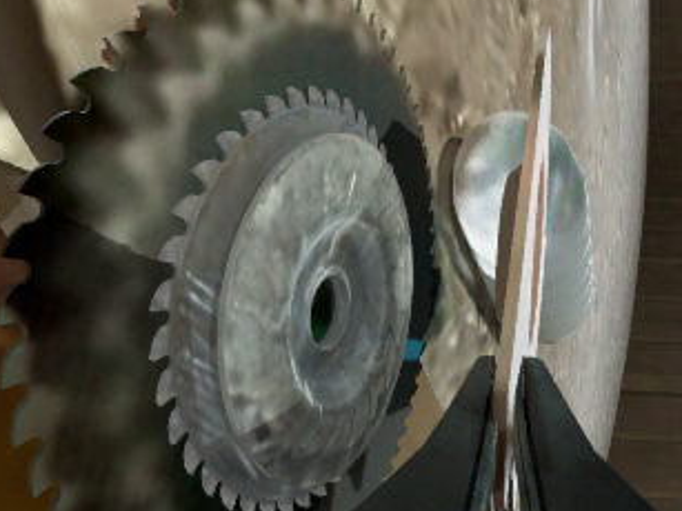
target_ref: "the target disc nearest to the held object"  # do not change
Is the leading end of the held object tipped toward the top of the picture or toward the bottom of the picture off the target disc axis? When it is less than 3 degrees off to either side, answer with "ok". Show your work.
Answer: Leading end at (505, 247)
10 mm back along its center line: (544, 250)
If it were straight, that would be at (543, 250)
The difference has a component of 0.3 px toward the top of the picture
At about 3.91 px/mm, that's 0.3 / 3.91 = 0.1 mm
Its tail end leans asin(0.1 / 10) = 1° that way, so its leading end points toward the bottom of the picture
=> ok
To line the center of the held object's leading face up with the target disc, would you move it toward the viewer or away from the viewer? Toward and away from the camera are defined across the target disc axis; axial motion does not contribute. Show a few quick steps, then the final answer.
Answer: Leading end at (505, 247), target disc at (345, 304)
Gap along the axis ≈ 37.0 mm
Pushed straight on, it lands at (376, 237)
Its miss has a component of 23.7 px away from the viewer
Scale that way ≈ 1.77 px/mm
Offset = 23.7 / 1.77 = 13.4 mm
=> Toward
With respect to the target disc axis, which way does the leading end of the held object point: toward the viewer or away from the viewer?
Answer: Toward
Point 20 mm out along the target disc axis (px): (417, 315)
